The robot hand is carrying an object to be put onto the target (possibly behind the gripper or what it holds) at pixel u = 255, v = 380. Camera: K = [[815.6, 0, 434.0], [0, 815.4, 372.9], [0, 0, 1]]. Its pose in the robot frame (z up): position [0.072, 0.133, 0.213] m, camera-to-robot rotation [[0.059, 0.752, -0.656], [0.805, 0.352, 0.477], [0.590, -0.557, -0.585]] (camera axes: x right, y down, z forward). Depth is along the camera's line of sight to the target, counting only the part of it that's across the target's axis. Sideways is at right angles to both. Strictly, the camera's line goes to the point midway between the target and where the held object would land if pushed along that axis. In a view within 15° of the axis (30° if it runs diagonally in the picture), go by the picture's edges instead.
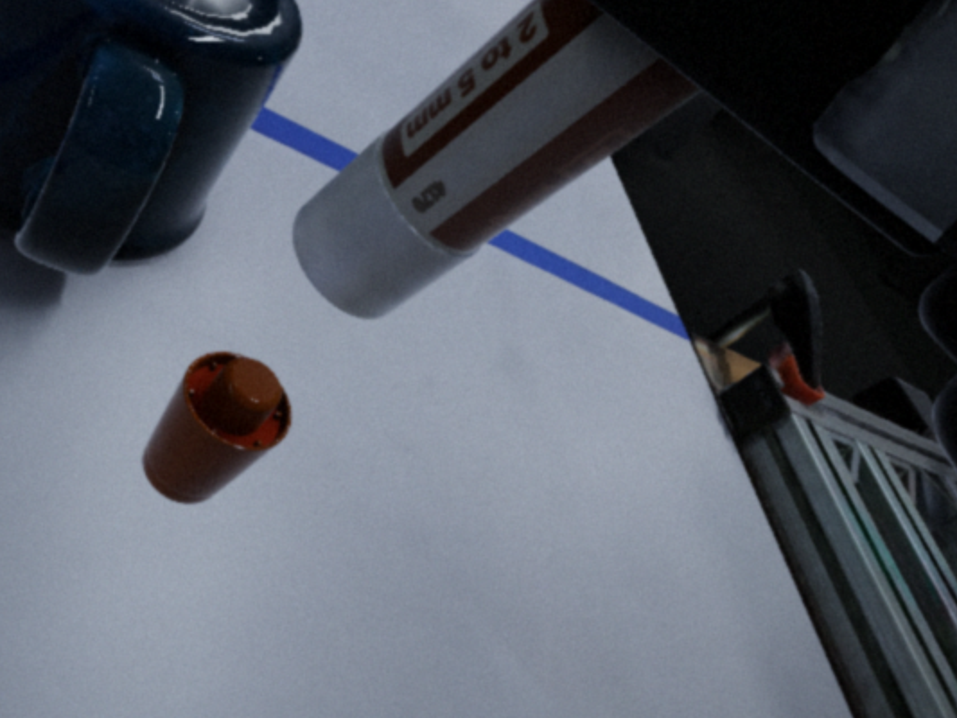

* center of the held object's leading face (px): (347, 260)
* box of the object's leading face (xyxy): [291, 201, 399, 320]
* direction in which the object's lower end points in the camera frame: [-0.68, 0.41, 0.61]
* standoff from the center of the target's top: 30.7 mm
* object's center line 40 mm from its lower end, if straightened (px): (551, 13)
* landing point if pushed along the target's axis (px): (242, 386)
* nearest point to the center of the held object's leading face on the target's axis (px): (360, 255)

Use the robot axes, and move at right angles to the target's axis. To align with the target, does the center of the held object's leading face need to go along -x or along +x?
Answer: -x

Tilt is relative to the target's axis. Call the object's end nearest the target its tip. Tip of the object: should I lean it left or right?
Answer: Right.

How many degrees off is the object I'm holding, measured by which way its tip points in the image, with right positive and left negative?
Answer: -9°

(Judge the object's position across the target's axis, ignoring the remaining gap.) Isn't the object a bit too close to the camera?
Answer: Yes

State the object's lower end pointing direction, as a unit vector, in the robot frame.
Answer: [-0.13, -0.11, -0.99]

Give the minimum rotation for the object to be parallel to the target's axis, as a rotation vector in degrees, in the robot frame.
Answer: [7, -7, 0]

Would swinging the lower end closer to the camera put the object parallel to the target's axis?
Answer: yes

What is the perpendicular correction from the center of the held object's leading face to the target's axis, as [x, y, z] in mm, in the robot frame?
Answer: [-2.2, 2.0, 0.0]

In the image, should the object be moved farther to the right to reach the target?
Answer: Yes

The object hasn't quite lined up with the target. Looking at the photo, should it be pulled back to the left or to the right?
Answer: It should be pulled back to the right.
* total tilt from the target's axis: 10°
